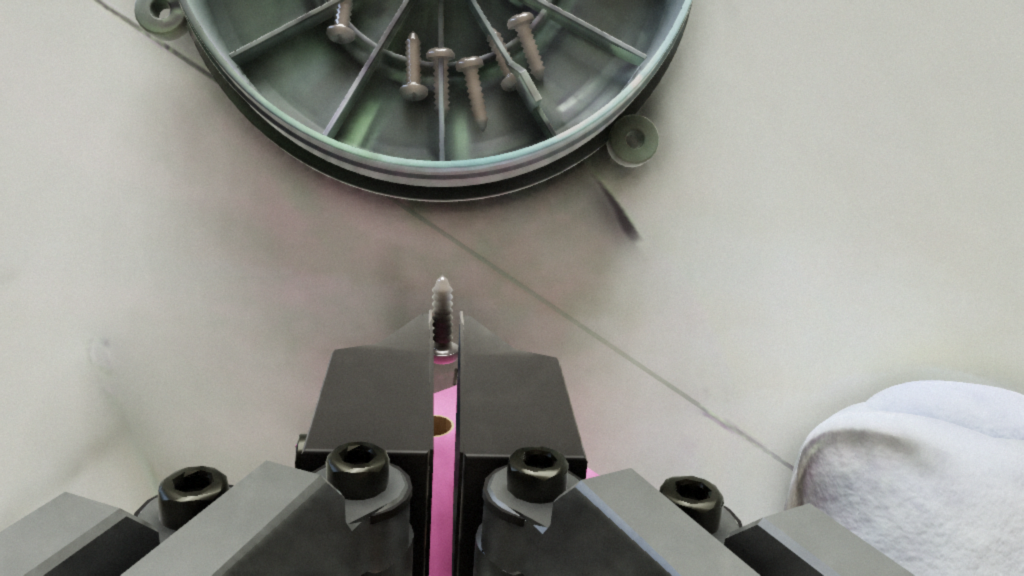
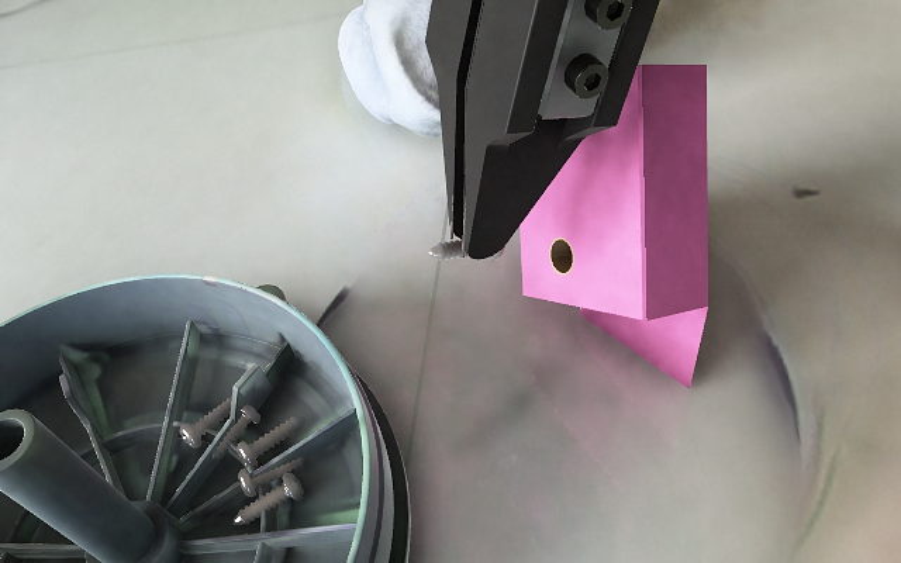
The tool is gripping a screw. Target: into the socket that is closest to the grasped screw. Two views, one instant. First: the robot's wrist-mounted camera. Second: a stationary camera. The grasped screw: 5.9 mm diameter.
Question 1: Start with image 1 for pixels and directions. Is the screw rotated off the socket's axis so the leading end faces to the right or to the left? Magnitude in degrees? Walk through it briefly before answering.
Leading end at [442, 359]
10 mm back along its center line: [442, 305]
If it were straight, that would be at [441, 305]
The difference has a component of 0.7 px to the right
At about 6.02 px/mm, that's 0.7 / 6.02 = 0.1 mm
Its rear end leans asin(0.1 / 10) = 1° that way, so its leading end points to the left
Answer: left, 1°
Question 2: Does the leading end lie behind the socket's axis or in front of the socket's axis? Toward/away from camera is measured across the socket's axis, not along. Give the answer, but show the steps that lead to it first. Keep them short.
Image 1: leading end at [442, 359], socket at [433, 425]
Image 2: leading end at [498, 243], socket at [561, 256]
Let g be the gap along the axis, d the offset away from image 1's camera, and s the offset to the right in image 1
s ≈ 2.0 mm
In image 1 it looks 11.1 mm out along the axis: 0.85 g + 0.53 d = 11.1
In image 2 it looks -4.3 mm across the axis (down is positive): 0.72 d - 0.69 s = -4.3
Solving: g = 15.6 mm, d = -4.1 mm
Answer: in front
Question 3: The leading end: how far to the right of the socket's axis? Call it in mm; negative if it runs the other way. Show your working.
Leading end at [442, 359], socket at [433, 425]
Gap along the axis ≈ 15.7 mm
Pushed straight in, it lands at [444, 437]
Its miss has a component of 11.0 px to the right
Scale that way ≈ 5.56 px/mm
Offset = 11.0 / 5.56 = 2.0 mm
Answer: 2.0
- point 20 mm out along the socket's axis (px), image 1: [430, 326]
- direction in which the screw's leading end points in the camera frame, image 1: [-0.03, 0.93, 0.38]
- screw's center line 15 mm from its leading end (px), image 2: [430, 253]
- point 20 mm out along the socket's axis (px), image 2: [479, 269]
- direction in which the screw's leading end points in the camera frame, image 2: [0.85, -0.14, 0.50]
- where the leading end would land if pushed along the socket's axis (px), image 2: [562, 234]
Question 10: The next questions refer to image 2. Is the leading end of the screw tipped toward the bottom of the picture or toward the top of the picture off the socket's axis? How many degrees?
0°
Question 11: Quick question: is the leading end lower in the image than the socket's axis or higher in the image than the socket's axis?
higher
